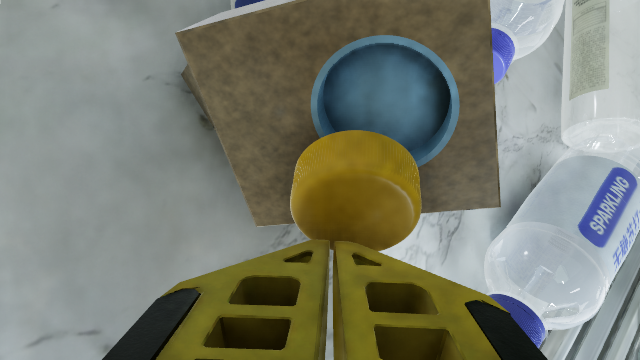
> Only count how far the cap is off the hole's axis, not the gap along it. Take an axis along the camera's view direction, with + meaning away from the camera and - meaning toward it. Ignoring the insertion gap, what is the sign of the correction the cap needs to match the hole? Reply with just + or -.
-

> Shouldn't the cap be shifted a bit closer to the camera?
Yes

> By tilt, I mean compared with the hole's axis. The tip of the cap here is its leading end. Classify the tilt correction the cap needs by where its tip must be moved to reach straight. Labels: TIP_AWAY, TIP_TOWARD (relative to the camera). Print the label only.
TIP_AWAY

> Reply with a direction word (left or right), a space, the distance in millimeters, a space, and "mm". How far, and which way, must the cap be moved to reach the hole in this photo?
right 2.1 mm

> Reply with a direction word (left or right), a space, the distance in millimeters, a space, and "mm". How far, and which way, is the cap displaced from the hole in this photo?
left 2.1 mm

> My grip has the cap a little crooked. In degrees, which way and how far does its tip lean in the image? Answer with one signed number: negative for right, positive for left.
8°
